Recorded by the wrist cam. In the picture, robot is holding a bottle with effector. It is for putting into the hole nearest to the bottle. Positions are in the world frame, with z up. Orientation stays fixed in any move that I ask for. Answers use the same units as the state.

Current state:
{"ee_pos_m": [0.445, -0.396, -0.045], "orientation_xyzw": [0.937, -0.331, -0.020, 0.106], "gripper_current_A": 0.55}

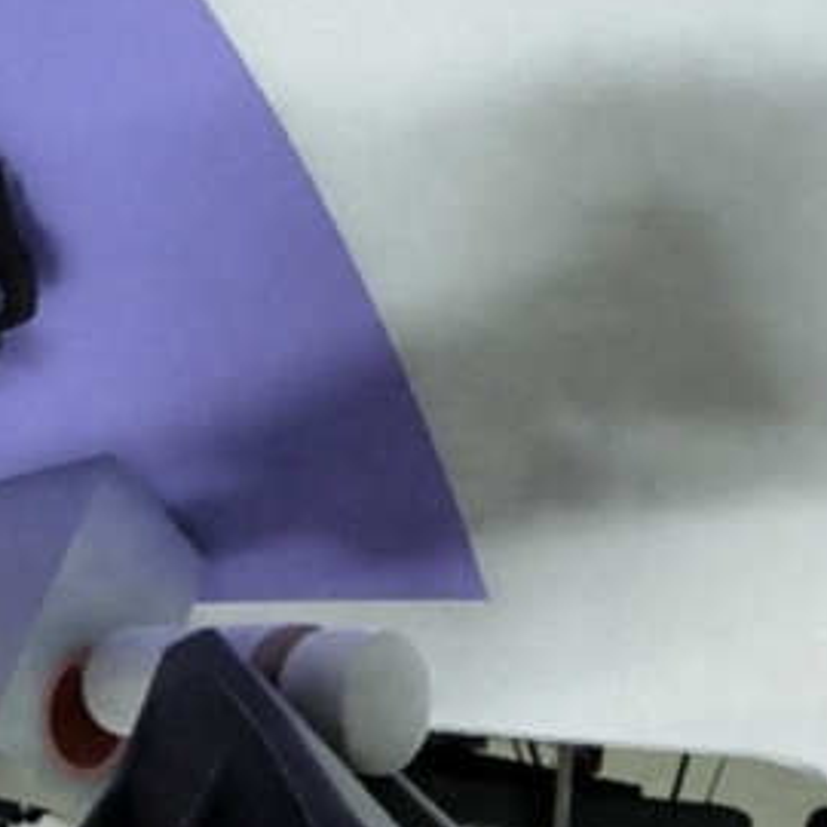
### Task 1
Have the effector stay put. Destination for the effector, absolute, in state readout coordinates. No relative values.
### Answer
[0.445, -0.396, -0.045]

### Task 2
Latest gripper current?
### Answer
0.55 A
